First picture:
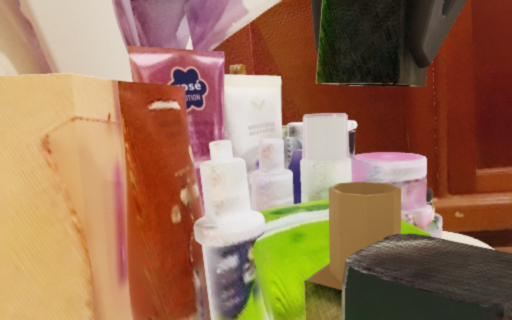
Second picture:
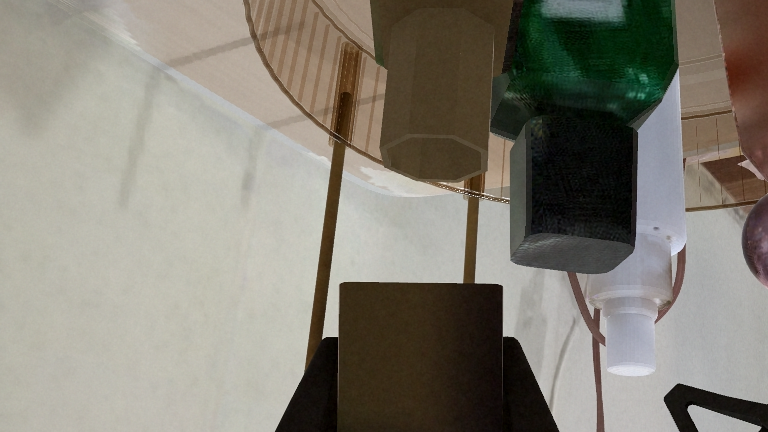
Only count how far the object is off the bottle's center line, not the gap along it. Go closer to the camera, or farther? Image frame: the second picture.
Farther.
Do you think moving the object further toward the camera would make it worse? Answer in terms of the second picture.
Yes
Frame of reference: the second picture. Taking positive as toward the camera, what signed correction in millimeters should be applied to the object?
-7 mm
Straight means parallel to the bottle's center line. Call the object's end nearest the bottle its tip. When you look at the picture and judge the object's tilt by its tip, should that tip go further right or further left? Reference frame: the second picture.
The tip should go further right.
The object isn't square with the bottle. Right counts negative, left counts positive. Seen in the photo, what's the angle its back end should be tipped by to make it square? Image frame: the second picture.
4°
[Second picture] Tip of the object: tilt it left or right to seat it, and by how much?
Right by 4°
